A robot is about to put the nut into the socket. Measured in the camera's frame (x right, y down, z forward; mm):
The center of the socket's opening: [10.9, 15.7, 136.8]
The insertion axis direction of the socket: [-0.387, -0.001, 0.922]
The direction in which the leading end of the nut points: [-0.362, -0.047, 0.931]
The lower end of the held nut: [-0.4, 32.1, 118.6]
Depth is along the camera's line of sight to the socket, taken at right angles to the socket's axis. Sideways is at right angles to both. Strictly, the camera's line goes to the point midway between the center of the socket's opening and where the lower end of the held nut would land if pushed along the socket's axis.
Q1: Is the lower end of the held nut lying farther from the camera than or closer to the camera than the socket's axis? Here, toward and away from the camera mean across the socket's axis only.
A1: Closer
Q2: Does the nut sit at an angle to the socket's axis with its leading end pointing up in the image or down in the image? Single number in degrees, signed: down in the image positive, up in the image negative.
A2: -3.0
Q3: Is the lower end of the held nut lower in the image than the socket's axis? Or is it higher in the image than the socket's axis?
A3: Lower
